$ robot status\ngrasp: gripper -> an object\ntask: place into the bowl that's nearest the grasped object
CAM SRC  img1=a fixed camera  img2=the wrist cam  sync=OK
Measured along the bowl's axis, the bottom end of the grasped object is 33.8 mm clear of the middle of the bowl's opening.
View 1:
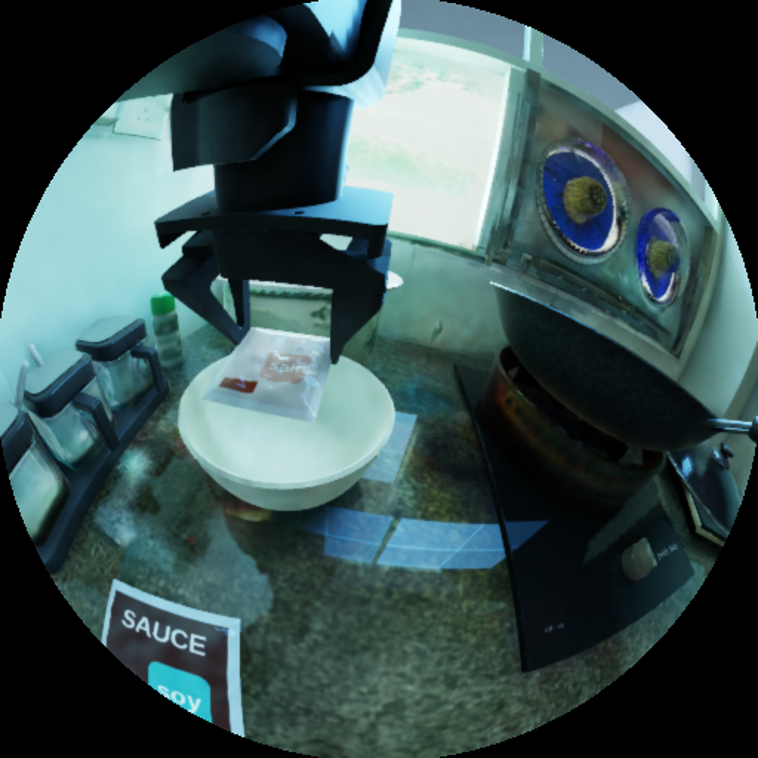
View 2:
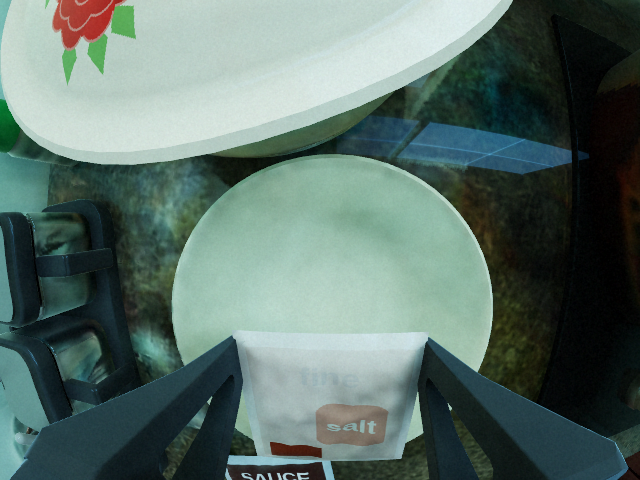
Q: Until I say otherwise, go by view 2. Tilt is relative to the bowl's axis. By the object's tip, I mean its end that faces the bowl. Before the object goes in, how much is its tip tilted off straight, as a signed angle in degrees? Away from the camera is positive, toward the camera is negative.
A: -12°
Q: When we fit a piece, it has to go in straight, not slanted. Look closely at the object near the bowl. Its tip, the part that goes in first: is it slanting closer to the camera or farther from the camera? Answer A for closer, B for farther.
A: A
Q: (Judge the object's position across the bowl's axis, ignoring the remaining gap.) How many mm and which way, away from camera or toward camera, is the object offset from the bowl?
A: 19.6 mm away from the camera.
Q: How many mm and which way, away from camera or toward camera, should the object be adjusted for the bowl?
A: 19.6 mm toward the camera.
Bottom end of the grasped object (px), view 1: x=275, y=365
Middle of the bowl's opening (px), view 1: x=285, y=393
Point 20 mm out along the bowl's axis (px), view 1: x=285, y=369
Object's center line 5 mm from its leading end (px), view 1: x=274, y=359
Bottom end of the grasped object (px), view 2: x=329, y=410
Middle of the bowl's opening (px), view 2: x=330, y=333
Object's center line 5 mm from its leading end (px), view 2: x=329, y=419
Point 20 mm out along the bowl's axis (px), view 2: x=330, y=350
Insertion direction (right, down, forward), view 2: [0.05, -0.06, 1.00]
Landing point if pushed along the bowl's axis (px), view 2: x=331, y=370
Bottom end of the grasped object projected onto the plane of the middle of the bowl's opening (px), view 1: x=277, y=409
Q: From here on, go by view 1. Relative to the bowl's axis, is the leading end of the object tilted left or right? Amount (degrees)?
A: 4° right
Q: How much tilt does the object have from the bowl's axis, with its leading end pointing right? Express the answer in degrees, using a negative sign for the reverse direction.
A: 4
